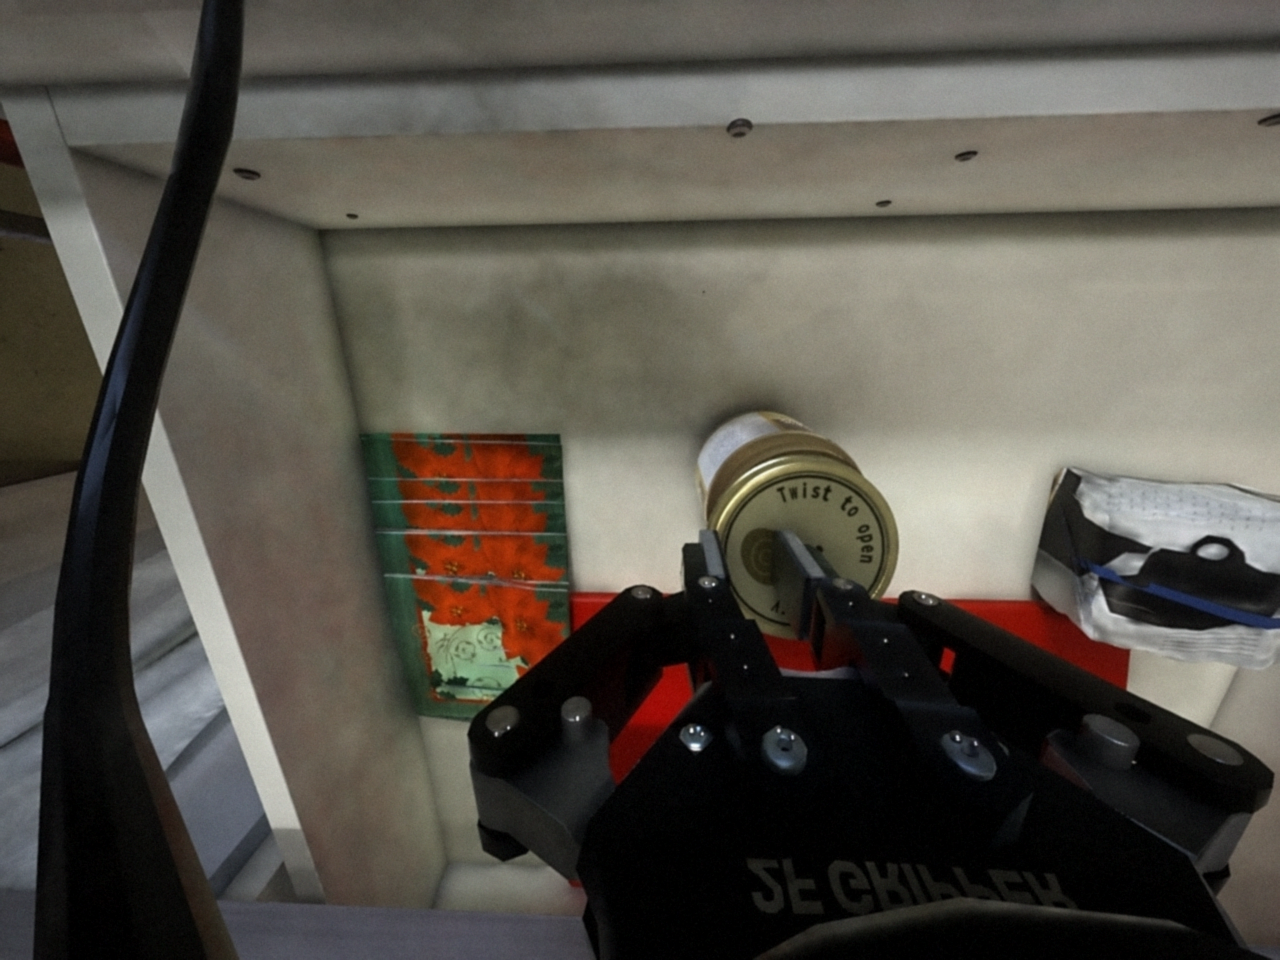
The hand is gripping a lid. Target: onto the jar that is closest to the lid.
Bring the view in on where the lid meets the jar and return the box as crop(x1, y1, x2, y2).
crop(680, 380, 1020, 720)
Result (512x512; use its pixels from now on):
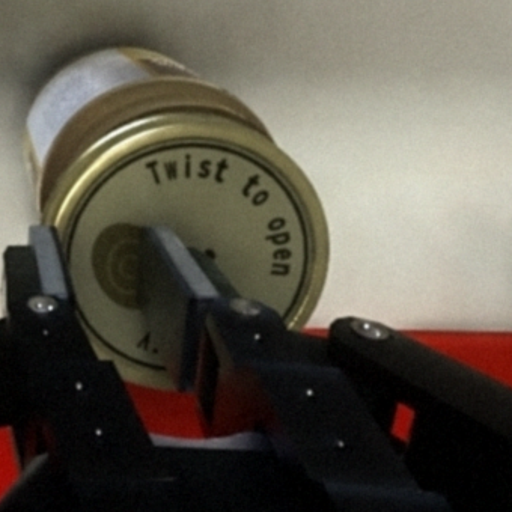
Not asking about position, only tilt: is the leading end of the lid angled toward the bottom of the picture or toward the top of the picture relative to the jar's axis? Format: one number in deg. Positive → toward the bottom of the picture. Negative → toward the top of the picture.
8
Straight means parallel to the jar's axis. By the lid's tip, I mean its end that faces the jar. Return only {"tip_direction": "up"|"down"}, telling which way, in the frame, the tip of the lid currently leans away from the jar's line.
{"tip_direction": "down"}
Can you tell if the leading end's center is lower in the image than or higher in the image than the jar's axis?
Lower
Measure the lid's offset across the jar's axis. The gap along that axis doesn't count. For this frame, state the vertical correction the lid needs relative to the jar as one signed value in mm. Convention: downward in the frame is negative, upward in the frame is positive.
+3 mm
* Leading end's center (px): (175,250)
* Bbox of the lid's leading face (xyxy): [36, 112, 316, 378]
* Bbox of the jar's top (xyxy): [56, 104, 298, 322]
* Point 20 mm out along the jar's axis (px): (199,251)
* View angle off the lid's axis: 25 deg
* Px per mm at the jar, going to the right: 3.6
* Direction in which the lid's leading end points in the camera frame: [0.03, -0.17, 0.99]
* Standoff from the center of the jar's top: 14 mm
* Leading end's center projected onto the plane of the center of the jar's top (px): (161,228)
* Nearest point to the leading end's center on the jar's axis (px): (191,240)
